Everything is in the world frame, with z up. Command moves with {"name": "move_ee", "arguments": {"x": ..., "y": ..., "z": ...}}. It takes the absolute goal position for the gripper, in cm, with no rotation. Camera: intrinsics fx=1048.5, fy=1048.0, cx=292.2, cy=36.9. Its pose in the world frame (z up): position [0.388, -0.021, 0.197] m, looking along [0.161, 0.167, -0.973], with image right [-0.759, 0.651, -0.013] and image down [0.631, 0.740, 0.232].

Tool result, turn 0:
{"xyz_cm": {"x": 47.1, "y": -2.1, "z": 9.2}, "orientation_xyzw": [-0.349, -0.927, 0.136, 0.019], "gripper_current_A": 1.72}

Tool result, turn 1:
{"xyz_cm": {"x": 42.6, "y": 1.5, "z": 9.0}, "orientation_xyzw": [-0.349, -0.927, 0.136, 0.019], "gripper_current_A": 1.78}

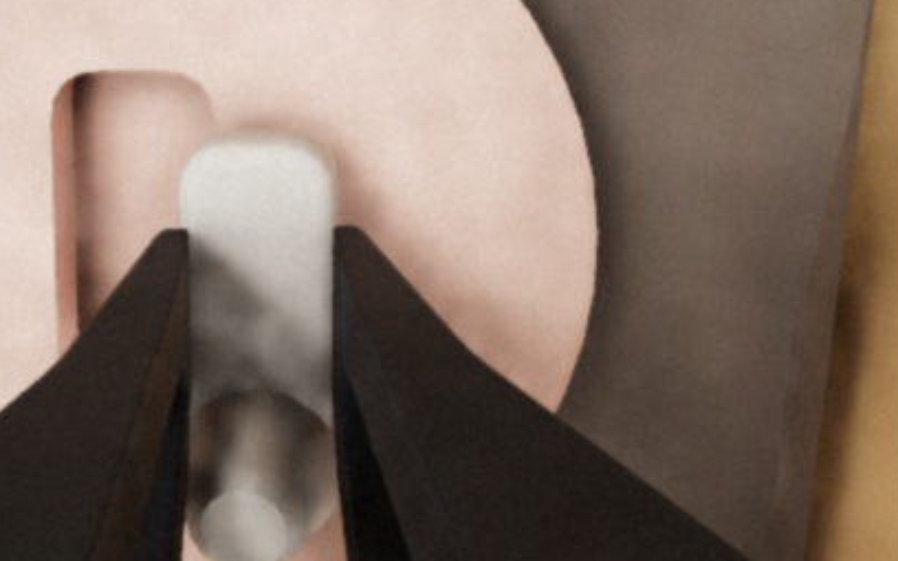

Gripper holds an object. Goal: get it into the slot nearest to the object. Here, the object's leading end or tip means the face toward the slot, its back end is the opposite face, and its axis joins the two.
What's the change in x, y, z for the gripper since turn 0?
{"x": -4.5, "y": 3.6, "z": -0.2}
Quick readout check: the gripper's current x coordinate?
42.6
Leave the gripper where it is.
{"name": "move_ee", "arguments": {"x": 42.6, "y": 1.5, "z": 9.0}}
